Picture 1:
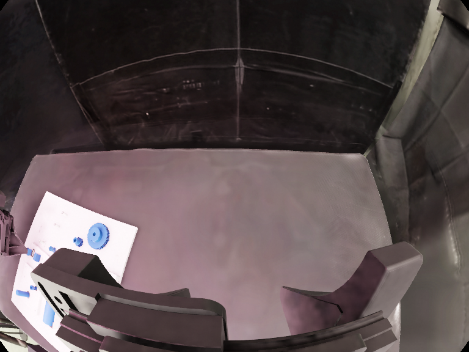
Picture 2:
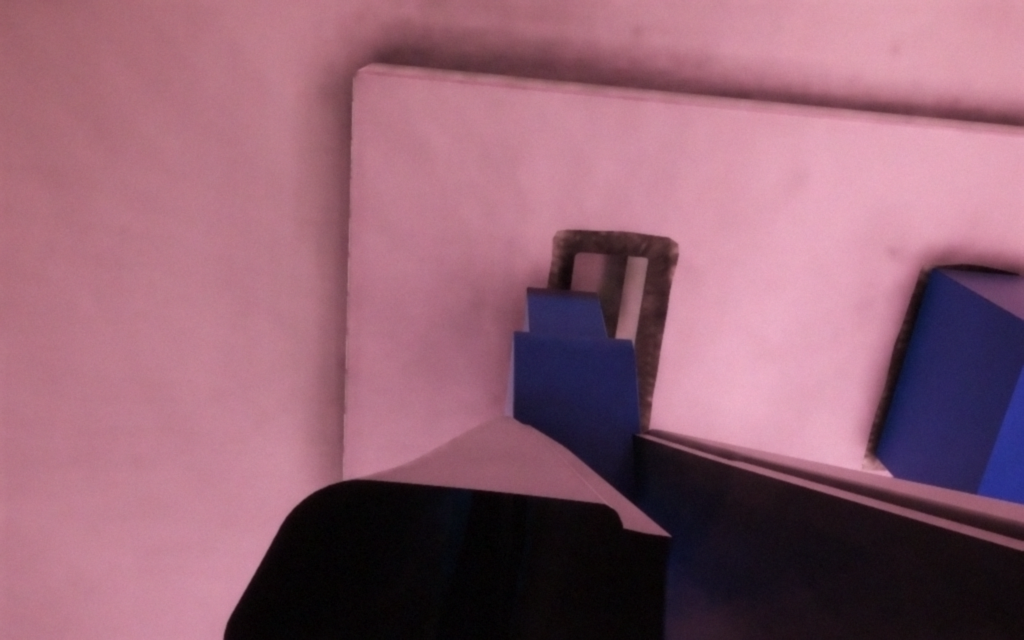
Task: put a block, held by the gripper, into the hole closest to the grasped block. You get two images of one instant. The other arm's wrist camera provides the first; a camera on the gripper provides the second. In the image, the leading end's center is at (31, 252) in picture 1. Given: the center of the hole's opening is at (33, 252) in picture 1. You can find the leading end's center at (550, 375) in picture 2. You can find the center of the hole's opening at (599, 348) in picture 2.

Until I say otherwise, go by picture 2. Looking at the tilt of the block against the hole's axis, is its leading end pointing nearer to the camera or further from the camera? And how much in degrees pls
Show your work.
If it were straight, the block would be seen about 26° from end-on
It's seen about 34° from end-on
Its rear end leans 34 - 26 = 8° further from the camera, so its leading end points nearer to the camera
So: nearer, 8°
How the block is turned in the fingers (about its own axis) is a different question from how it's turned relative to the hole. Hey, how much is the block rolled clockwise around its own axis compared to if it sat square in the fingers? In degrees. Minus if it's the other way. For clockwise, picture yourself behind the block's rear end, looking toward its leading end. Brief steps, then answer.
Across its leading end, its midline runs from (517, 372) to (584, 377)
Square in the fingers, that would run from (517, 371) to (583, 378)
So it's rolled about 2° anticlockwise
So: -2
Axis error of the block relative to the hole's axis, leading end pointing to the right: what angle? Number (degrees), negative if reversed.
4
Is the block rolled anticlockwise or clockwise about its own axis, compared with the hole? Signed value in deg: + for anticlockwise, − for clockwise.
1
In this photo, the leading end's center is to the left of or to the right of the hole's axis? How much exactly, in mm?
left, 5.3 mm
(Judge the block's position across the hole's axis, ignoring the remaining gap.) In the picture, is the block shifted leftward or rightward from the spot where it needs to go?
It's shifted leftward.
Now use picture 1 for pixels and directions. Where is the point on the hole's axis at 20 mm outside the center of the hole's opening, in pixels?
(27, 250)
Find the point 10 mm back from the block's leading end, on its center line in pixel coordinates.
(28, 251)
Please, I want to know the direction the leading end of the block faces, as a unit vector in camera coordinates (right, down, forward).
[0.04, 0.41, 0.91]
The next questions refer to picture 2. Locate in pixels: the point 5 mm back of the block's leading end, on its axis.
(553, 405)
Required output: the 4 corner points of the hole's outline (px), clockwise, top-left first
(574, 250), (651, 257), (621, 436), (551, 431)
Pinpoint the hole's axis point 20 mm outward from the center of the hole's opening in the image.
(635, 452)
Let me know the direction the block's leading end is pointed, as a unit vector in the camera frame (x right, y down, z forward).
[-0.01, -0.49, 0.87]
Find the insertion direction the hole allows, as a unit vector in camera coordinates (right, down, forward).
[-0.04, -0.36, 0.93]
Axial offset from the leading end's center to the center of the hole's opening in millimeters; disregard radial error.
3.3 mm
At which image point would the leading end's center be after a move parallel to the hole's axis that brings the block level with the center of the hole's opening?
(547, 360)
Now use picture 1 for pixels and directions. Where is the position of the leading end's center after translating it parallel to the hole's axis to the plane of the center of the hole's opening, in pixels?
(32, 252)
